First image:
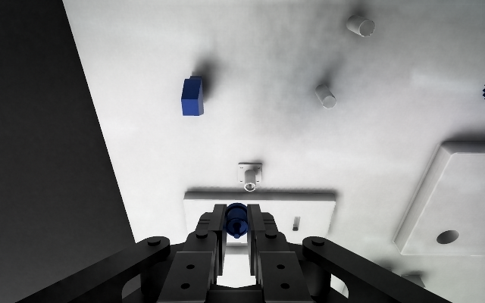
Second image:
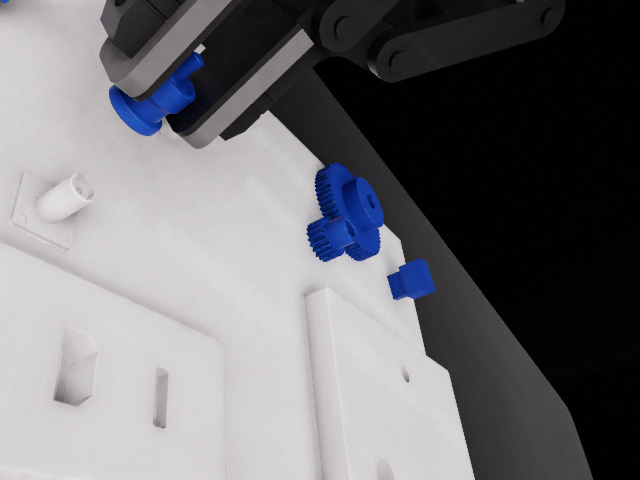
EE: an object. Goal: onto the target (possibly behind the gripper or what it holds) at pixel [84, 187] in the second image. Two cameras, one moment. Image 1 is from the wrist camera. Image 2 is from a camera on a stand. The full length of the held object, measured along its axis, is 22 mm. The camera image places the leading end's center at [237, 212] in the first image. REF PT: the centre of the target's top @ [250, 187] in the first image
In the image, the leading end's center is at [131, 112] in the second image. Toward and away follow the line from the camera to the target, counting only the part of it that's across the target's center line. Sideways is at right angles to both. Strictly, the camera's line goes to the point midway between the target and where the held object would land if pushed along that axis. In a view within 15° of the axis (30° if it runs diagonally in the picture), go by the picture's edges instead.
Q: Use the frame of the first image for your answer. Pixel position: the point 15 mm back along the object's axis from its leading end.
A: [236, 228]
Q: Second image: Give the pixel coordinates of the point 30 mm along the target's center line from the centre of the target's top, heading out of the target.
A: [167, 135]
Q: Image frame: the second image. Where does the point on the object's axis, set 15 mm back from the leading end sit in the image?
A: [178, 74]
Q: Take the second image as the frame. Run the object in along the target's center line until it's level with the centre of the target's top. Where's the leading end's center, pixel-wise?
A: [57, 161]
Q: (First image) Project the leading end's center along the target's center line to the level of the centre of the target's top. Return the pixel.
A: [237, 183]
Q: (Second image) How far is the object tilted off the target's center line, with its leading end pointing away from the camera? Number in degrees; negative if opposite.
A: -9.0
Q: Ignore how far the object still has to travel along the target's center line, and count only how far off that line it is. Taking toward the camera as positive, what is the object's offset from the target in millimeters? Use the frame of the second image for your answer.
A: 2 mm
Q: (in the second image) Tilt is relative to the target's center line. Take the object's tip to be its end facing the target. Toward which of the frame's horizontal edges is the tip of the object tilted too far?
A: Toward the bottom edge
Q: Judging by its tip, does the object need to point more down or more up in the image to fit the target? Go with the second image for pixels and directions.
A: up
